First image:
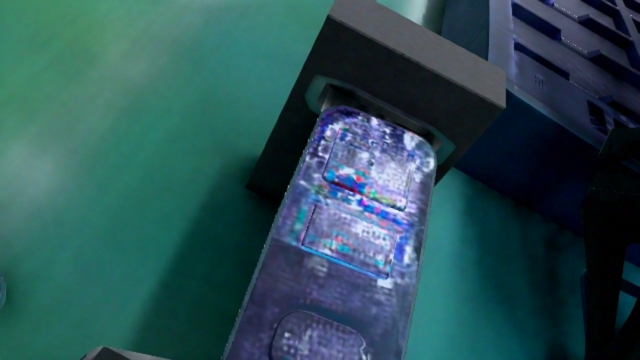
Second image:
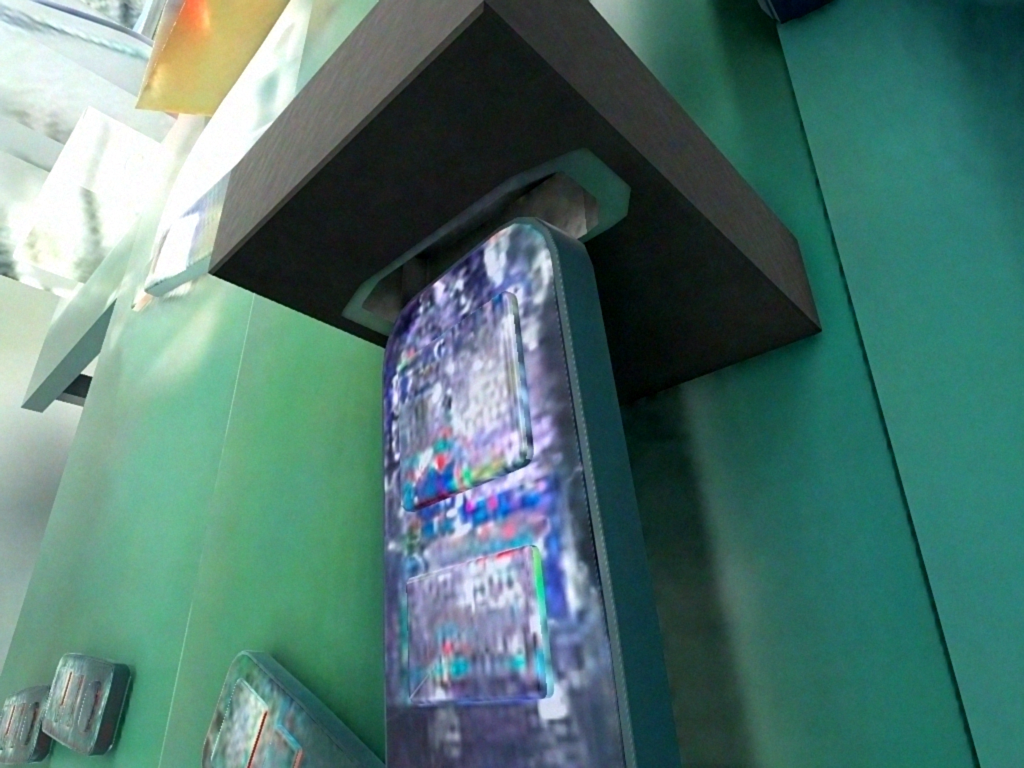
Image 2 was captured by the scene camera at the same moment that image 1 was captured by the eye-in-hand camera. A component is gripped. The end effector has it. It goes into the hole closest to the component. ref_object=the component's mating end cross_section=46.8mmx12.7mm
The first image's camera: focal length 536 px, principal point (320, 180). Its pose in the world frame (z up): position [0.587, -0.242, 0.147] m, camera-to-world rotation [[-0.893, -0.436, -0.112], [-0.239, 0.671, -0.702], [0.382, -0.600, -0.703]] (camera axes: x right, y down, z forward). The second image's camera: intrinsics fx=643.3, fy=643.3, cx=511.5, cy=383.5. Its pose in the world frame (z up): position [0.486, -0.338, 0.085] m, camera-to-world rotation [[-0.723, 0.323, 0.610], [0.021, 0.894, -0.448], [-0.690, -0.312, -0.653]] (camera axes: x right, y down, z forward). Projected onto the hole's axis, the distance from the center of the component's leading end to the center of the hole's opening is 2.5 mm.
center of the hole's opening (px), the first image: (379, 122)
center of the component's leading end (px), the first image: (380, 127)
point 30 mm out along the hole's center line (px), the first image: (365, 174)
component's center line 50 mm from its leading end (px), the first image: (350, 230)
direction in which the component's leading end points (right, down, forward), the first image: [0.26, -0.73, 0.63]
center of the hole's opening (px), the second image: (470, 262)
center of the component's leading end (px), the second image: (471, 271)
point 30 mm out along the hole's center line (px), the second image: (469, 420)
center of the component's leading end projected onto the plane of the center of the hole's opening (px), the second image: (472, 259)
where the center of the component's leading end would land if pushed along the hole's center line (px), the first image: (381, 123)
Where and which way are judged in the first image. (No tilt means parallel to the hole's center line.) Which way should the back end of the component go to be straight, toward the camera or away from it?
Toward the camera, by 5°.
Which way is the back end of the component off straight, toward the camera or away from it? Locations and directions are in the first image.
Away from the camera, by 5°.
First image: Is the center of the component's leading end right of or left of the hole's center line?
right
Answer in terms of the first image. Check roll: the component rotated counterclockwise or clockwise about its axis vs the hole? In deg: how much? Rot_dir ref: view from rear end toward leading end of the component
counterclockwise, 6°
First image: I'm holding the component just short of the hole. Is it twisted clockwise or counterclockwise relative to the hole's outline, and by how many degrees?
Counterclockwise, 6 degrees.
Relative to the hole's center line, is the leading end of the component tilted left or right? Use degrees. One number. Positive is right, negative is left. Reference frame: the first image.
1
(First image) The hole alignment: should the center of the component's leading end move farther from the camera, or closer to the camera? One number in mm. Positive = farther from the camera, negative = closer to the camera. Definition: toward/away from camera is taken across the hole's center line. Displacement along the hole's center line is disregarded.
0
